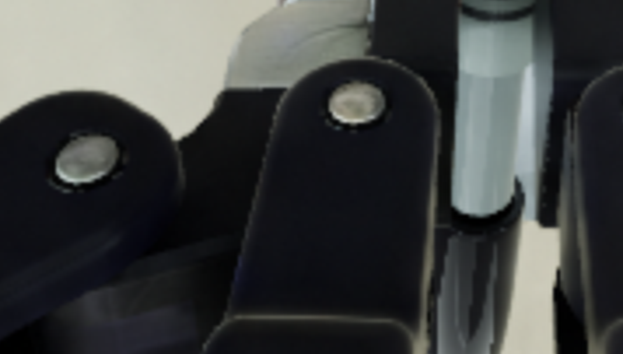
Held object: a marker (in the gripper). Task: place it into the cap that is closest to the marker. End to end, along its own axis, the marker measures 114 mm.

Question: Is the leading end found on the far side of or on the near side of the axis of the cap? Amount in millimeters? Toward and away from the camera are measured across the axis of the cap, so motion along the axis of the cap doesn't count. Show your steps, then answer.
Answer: Leading end at (479, 187), cap at (478, 194)
Gap along the axis ≈ 3.8 mm
Pushed straight in, it lands at (477, 206)
Its miss has a component of 11.7 px to the near side
Scale that way ≈ 6.07 px/mm
Offset = 11.7 / 6.07 = 1.9 mm
=> 1.9 mm to the near side

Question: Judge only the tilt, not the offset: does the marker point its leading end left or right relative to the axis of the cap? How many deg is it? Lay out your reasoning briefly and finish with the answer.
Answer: Leading end at (479, 187)
20 mm back along its center line: (487, 79)
If it were straight, that would be at (490, 78)
The difference has a component of 2.1 px left
At about 8.24 px/mm, that's 2.1 / 8.24 = 0.3 mm
Its rear end leans asin(0.3 / 20) = 1° that way, so its leading end points right
=> 1 degree right

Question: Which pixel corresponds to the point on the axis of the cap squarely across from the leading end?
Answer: (479, 175)
